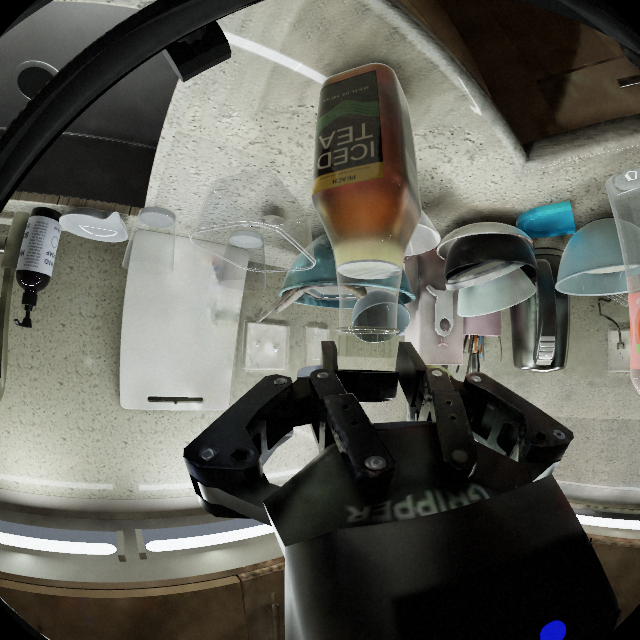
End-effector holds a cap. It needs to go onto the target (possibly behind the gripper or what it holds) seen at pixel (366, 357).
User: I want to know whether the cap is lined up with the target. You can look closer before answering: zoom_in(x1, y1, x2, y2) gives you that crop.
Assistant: zoom_in(300, 300, 410, 410)
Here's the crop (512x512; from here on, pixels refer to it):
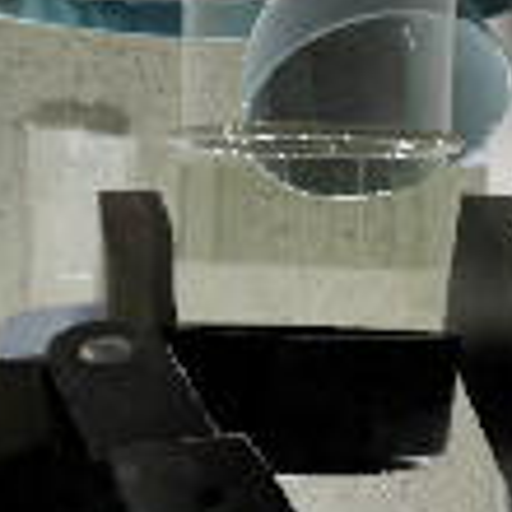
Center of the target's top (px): [308, 266]
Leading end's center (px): [303, 329]
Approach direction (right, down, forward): [0.04, -0.99, 0.10]
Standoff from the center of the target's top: 7.8 mm
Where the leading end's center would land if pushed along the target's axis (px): [306, 266]

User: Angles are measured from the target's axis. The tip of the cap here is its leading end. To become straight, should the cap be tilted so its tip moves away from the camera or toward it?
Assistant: It should be tilted so its tip moves toward the camera.
